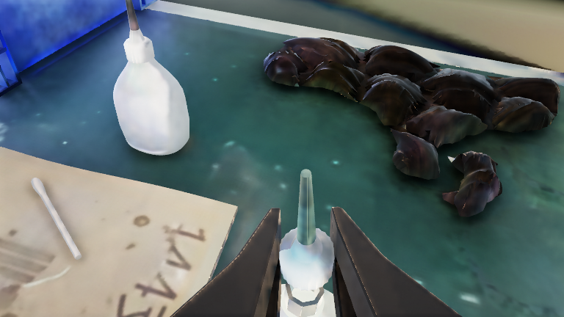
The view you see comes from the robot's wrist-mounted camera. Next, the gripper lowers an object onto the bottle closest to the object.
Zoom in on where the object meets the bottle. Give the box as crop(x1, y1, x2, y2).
crop(200, 87, 430, 317)
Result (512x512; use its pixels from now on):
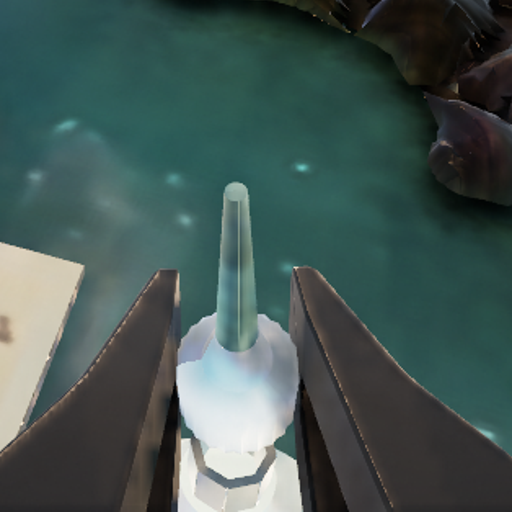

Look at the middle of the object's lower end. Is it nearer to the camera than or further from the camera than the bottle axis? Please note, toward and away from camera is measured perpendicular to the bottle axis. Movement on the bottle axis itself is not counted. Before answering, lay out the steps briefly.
Bottom at [237, 395], bottle at [232, 447]
Gap along the axis ≈ 9.6 mm
Pushed straight on, it lands at [231, 431]
Its miss has a component of 15.2 px further from the camera
Scale that way ≈ 6.41 px/mm
Offset = 15.2 / 6.41 = 2.4 mm
Final answer: Further

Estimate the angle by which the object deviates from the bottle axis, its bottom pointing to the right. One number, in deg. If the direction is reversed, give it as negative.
4

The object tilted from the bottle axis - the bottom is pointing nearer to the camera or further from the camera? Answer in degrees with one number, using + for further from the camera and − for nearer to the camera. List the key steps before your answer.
If it were straight, the object would be seen about 32° from end-on
It's seen about 23° from end-on
Its back end leans 32 - 23 = 9° nearer to the camera, so its bottom points further from the camera
Final answer: 9
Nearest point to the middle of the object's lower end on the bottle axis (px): [239, 411]
